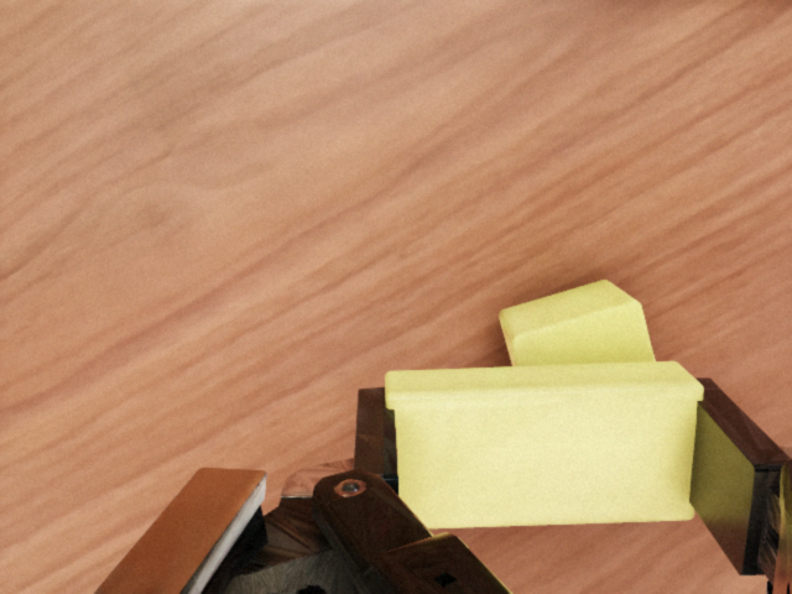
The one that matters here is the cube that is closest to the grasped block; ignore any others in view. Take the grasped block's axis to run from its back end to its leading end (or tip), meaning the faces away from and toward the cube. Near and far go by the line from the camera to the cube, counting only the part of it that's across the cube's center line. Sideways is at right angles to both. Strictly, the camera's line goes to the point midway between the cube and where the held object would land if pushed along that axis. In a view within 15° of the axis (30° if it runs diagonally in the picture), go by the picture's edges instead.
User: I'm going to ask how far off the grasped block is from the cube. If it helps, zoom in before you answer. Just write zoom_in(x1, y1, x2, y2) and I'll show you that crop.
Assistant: zoom_in(312, 114, 792, 594)
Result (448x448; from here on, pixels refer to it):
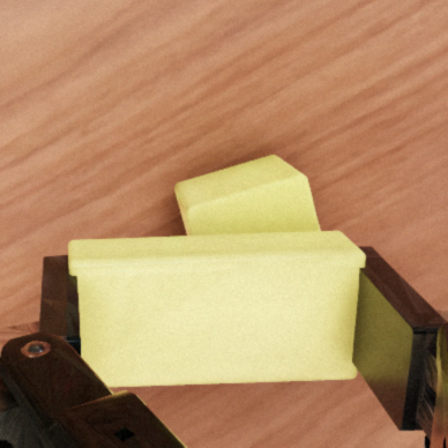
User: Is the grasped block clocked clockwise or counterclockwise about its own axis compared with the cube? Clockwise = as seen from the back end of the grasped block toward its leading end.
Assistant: clockwise
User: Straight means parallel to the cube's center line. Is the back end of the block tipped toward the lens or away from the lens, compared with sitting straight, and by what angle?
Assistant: Away from the lens, 5.4°
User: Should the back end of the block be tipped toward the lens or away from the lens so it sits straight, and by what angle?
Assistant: Toward the lens, 5.4°
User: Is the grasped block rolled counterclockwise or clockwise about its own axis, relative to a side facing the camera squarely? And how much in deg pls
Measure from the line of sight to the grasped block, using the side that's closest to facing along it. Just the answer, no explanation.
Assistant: clockwise, 22.3°
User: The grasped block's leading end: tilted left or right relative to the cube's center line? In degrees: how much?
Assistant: left, 1.1°
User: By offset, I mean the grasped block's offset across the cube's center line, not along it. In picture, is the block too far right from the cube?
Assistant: No
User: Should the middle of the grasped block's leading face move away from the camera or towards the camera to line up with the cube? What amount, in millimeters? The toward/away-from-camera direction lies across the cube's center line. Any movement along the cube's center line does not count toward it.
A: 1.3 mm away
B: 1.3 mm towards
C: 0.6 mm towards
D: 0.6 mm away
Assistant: B
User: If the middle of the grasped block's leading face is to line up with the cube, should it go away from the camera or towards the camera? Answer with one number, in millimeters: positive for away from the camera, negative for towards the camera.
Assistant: -1.3
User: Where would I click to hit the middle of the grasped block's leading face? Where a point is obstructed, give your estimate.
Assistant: [203, 293]
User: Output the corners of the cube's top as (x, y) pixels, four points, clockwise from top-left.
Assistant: [181, 208], [307, 171], [339, 290], [216, 324]
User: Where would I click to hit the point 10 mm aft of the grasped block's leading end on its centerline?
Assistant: [212, 313]
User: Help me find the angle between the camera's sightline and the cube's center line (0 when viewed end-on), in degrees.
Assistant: 19.5°
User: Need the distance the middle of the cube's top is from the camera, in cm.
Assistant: 17.8 cm
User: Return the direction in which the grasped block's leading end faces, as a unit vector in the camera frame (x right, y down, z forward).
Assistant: [-0.02, -0.25, 0.97]
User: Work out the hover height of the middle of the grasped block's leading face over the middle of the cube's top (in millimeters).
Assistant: 6.5 mm
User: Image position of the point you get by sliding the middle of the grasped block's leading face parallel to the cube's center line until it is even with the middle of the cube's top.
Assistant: [200, 284]
